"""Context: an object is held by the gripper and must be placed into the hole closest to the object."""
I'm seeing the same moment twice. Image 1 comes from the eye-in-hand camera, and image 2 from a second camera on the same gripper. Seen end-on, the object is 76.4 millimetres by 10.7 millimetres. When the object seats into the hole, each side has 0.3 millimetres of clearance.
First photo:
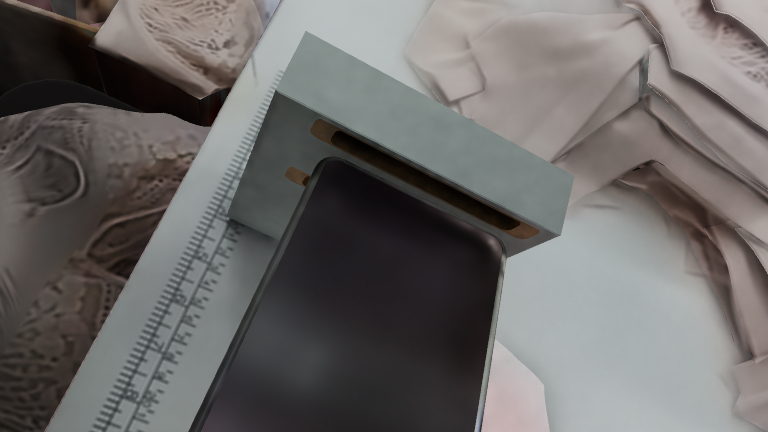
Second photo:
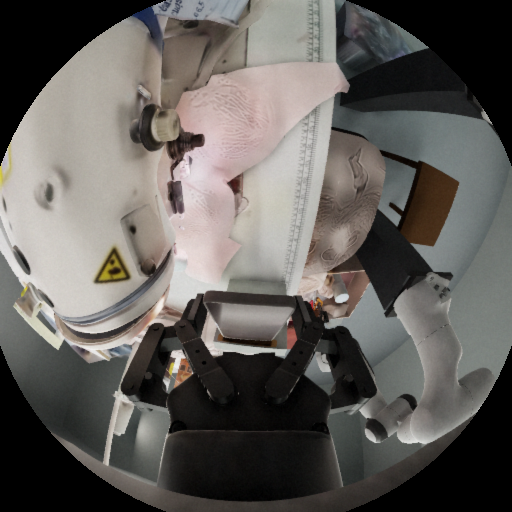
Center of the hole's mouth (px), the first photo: [427, 183]
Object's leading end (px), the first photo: [414, 201]
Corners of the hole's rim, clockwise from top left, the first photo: [337, 129], [523, 223], [506, 231], [328, 142]
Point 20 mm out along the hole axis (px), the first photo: [410, 230]
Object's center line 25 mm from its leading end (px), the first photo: [399, 253]
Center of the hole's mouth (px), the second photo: [247, 340]
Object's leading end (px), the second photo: [248, 336]
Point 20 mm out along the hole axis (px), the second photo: [247, 334]
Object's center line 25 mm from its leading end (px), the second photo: [248, 333]
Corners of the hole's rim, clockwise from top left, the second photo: [223, 334], [271, 339], [271, 346], [222, 340]
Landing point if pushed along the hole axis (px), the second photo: [248, 338]
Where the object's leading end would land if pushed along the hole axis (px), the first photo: [420, 186]

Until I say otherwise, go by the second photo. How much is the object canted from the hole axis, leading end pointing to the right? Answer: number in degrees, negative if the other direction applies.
0

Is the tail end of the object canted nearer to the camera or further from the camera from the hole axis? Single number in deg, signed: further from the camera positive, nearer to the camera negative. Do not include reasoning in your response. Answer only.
-17

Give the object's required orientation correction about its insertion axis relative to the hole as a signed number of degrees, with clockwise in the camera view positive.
3°

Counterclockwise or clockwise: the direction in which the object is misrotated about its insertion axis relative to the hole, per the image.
counterclockwise

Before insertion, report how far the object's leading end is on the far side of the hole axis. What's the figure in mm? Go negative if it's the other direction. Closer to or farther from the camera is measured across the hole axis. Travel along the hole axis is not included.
+3.9

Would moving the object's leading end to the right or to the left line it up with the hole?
Left

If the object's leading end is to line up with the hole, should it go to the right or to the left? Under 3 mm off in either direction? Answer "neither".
neither
